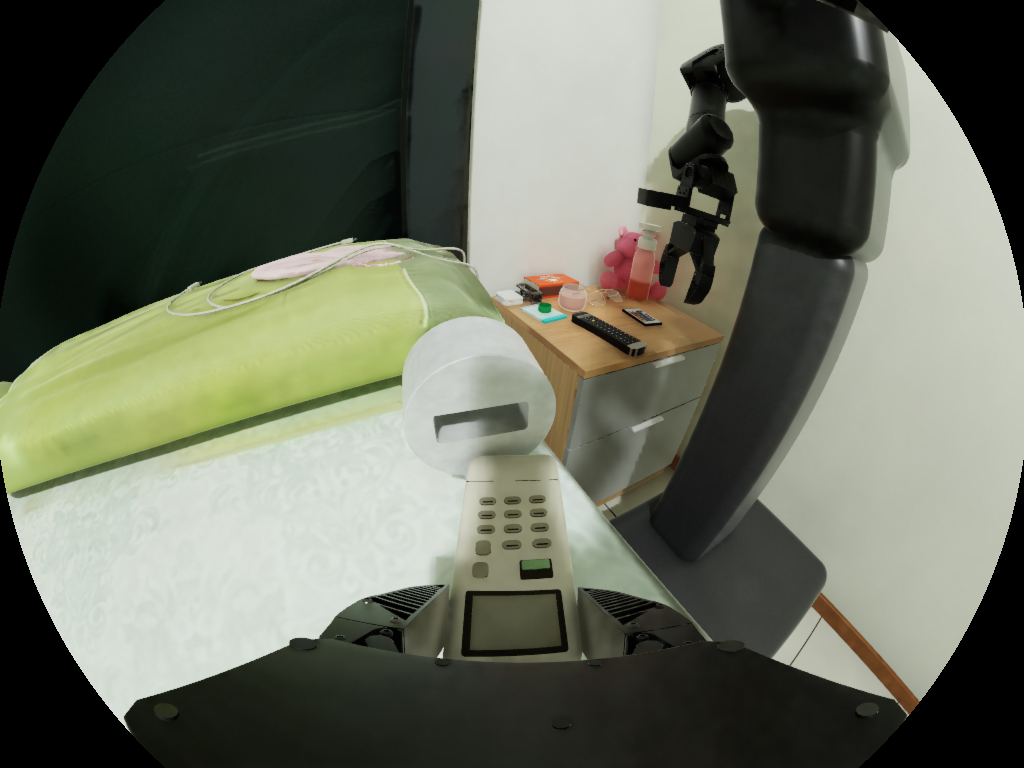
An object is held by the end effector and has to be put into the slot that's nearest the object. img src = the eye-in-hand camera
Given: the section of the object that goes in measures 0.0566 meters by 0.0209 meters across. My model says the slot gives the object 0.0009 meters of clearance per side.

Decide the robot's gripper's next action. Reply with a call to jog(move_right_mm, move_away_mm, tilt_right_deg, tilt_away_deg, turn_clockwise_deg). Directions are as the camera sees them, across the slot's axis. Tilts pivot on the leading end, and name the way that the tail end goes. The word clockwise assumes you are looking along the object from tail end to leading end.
jog(-9.6, -37.8, 13, 11, 1)

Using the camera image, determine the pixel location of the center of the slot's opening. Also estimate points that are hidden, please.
(482, 423)

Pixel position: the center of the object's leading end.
(512, 465)

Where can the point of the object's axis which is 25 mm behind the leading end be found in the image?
(512, 491)

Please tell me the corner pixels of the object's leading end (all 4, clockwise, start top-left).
(474, 454), (549, 452), (549, 475), (477, 477)

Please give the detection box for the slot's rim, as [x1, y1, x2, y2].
[432, 400, 528, 444]

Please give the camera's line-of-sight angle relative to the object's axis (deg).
40

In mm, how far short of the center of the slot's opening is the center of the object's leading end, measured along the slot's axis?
7.4 mm

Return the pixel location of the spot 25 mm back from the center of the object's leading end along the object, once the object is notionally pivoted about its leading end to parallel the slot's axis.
(523, 494)

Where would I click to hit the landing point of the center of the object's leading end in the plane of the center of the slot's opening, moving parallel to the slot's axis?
(509, 457)
